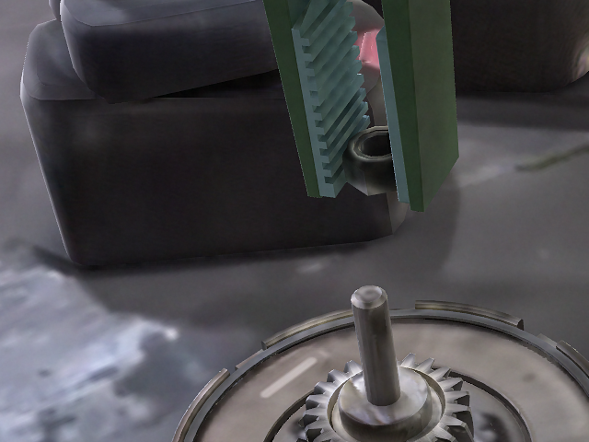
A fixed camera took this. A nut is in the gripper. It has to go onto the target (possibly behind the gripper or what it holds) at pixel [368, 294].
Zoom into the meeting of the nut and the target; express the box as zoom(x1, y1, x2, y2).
zoom(260, 100, 490, 330)
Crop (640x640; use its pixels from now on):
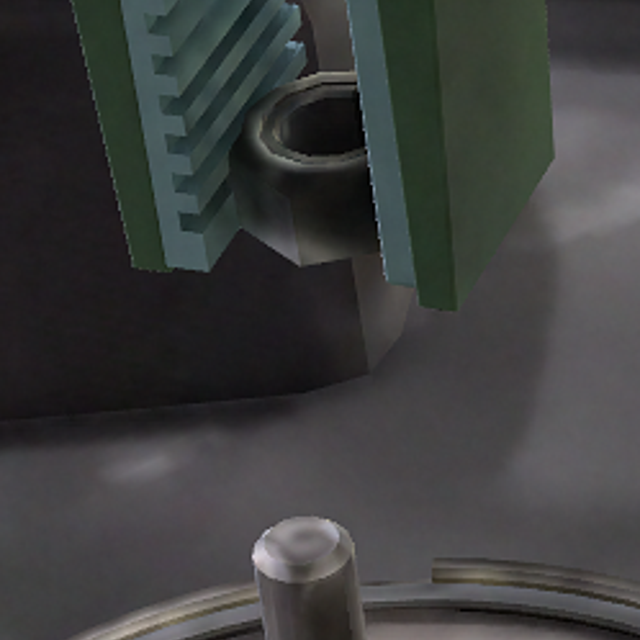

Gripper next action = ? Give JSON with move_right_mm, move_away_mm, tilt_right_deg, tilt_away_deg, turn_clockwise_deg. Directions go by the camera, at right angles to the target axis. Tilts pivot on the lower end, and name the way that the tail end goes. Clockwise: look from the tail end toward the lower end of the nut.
{"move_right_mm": -8.0, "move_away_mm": -3.5, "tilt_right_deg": 1, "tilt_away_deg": -1, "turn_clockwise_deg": 0}

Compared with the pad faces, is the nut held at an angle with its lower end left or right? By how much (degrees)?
0°
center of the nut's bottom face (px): [343, 202]
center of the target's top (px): [301, 540]
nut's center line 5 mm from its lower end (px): [336, 154]
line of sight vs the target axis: 51°
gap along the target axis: 34 mm
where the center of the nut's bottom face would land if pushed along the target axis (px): [385, 504]
